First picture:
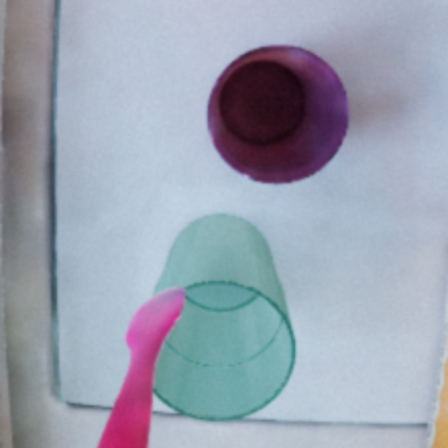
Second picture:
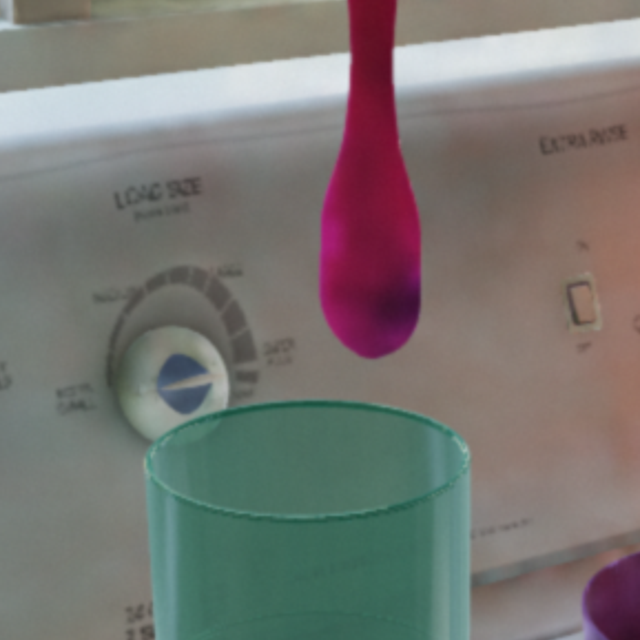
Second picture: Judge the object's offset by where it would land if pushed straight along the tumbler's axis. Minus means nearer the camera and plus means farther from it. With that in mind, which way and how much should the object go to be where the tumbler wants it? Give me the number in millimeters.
-40.2 mm
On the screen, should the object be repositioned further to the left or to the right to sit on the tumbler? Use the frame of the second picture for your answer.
It should be repositioned further to the left.
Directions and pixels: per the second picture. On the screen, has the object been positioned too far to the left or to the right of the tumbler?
It has been positioned too far to the right.
